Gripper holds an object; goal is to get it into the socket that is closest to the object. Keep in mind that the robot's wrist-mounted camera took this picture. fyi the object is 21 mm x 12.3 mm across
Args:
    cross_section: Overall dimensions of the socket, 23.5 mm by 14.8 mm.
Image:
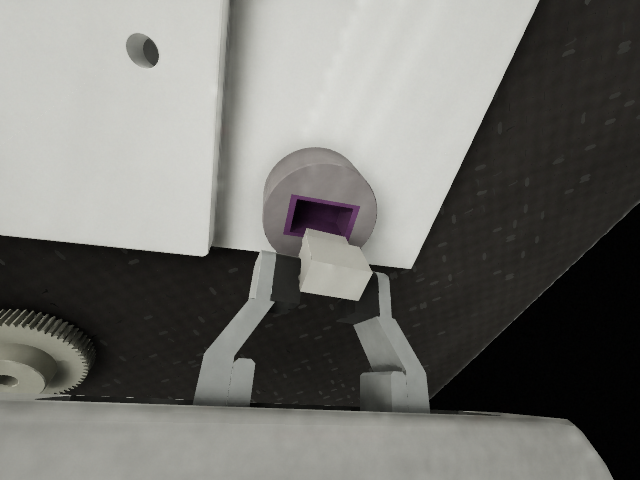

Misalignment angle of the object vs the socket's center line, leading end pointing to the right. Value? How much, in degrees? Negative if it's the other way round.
-1
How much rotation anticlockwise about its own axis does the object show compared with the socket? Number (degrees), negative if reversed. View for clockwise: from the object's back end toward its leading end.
-5
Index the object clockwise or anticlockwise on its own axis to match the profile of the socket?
Anticlockwise
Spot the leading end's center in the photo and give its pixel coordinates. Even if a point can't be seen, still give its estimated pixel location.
(323, 241)
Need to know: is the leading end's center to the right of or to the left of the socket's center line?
Left
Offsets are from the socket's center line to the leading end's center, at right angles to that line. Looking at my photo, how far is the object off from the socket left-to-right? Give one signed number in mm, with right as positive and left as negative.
-1.9 mm
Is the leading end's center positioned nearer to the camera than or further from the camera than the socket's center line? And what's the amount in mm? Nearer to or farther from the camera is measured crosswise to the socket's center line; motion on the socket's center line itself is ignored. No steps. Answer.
Further, 5.2 mm
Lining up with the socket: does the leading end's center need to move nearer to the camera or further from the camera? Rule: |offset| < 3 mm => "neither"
Nearer
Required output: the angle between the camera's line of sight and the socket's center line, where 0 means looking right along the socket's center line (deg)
29°
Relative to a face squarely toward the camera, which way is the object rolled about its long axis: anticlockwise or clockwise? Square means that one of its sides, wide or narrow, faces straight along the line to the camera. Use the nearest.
Clockwise
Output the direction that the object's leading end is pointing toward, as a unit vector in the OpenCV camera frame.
[-0.16, -0.50, 0.85]
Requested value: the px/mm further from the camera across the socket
2.1
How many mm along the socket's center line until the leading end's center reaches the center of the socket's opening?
7.4 mm
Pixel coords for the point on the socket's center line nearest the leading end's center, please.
(324, 229)
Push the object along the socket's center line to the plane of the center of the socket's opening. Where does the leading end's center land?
(320, 232)
